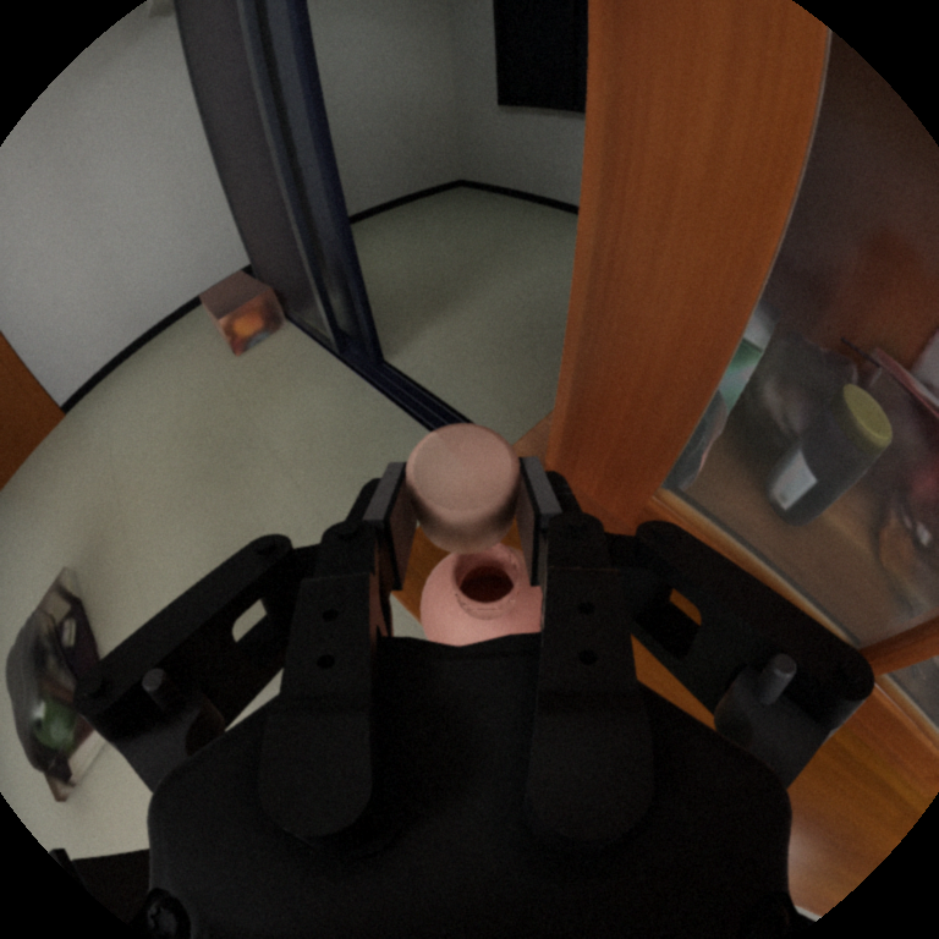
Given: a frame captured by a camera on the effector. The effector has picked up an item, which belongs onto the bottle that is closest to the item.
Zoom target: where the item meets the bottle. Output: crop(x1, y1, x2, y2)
crop(380, 450, 610, 680)
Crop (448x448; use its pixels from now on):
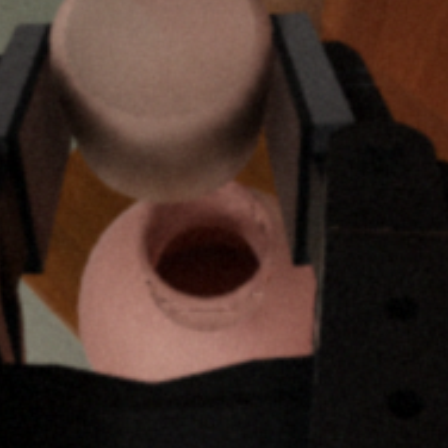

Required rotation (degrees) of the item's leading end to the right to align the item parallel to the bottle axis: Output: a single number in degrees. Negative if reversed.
1

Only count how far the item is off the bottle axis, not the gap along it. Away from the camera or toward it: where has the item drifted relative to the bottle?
Away from it
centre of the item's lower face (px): (167, 112)
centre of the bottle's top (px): (206, 238)
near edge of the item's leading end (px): (174, 203)
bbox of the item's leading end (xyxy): [72, 31, 262, 203]
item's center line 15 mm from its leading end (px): (163, 72)
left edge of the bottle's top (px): (135, 245)
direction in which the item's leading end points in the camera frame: [0.03, 0.51, 0.86]
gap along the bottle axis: 36.3 mm
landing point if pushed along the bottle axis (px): (177, 192)
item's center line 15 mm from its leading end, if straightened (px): (161, 67)
